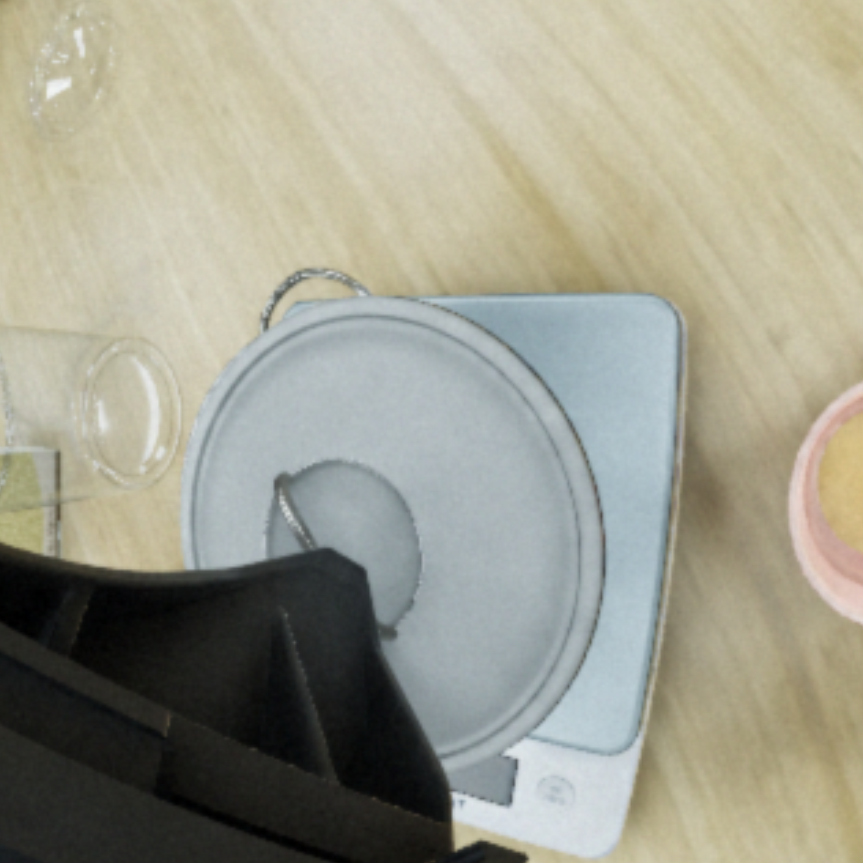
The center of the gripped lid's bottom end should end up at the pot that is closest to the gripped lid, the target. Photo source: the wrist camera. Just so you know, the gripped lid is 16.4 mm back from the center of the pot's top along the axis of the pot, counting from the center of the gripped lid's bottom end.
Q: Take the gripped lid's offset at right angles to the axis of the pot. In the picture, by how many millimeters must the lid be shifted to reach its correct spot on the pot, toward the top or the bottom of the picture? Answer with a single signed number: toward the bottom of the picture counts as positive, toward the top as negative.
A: -7.3 mm
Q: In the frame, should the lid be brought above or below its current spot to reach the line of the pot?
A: Above
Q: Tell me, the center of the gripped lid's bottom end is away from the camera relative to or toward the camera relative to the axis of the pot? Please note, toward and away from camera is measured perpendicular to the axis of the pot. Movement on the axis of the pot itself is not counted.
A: toward
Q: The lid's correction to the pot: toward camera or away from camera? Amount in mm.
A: Away from camera, 19.1 mm.
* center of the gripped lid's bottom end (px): (364, 545)
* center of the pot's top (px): (332, 526)
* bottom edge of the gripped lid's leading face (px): (427, 772)
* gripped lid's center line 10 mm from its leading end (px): (341, 552)
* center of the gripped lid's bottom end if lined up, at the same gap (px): (297, 535)
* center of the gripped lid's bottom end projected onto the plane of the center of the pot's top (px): (396, 534)
